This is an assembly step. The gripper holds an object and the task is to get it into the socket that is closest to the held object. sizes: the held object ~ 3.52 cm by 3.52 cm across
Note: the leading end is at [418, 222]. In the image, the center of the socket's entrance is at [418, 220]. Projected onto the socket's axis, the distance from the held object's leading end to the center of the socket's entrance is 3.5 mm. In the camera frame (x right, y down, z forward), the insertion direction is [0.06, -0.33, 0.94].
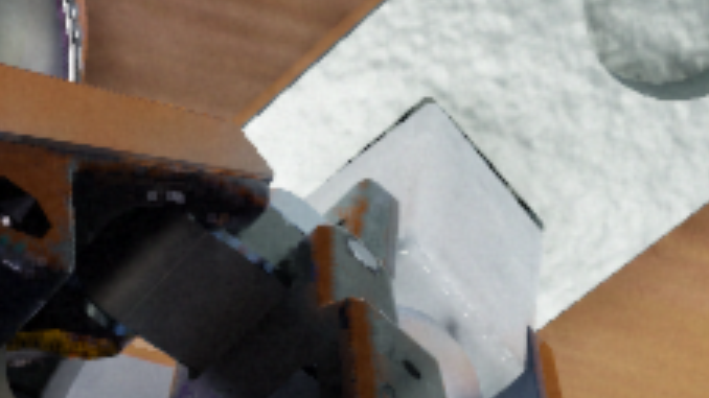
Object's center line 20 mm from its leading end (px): [411, 263]
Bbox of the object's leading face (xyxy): [291, 97, 548, 336]
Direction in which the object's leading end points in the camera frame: [0.13, -0.37, 0.92]
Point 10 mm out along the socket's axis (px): [419, 237]
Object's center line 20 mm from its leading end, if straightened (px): [420, 258]
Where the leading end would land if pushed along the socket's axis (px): [418, 216]

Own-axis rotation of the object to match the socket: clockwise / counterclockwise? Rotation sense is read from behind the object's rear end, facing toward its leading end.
Counterclockwise

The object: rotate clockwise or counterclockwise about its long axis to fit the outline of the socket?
Counterclockwise

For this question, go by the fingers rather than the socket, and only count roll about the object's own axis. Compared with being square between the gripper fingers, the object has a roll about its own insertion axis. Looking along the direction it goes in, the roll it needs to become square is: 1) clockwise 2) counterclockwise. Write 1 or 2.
2

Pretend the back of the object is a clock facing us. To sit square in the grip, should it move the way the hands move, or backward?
It should move backward, 7°.

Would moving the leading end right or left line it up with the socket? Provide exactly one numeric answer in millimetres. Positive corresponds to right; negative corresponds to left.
0

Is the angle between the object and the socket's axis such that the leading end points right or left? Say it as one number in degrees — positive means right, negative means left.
4

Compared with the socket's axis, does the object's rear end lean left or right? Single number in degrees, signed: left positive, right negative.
4

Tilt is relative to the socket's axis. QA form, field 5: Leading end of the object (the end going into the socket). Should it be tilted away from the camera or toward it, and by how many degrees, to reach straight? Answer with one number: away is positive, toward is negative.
2°

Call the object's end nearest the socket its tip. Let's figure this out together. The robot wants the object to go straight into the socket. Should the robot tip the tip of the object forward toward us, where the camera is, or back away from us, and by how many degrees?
Back away from us, 2 degrees.
